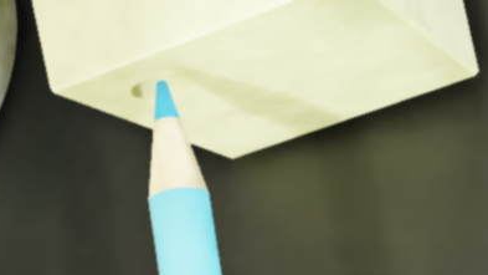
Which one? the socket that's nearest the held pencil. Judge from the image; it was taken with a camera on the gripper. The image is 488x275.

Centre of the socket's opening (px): x=161, y=87
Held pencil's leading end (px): x=161, y=80
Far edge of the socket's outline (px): x=163, y=97
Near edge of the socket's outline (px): x=158, y=76
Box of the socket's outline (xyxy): [130, 75, 191, 98]
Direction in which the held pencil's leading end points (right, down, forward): [-0.16, -0.98, 0.13]
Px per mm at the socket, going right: 8.0
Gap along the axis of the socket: 2.5 mm
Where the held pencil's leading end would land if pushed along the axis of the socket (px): x=156, y=60

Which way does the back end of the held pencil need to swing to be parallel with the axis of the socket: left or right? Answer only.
Right

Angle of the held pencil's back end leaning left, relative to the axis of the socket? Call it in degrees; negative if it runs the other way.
3

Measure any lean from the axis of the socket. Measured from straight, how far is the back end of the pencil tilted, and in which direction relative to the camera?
4°, toward the camera

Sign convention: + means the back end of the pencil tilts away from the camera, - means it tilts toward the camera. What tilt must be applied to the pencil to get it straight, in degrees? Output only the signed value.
+4

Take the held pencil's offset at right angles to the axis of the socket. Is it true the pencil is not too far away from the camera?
Yes

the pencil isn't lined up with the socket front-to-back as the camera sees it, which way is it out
forward, toward the camera
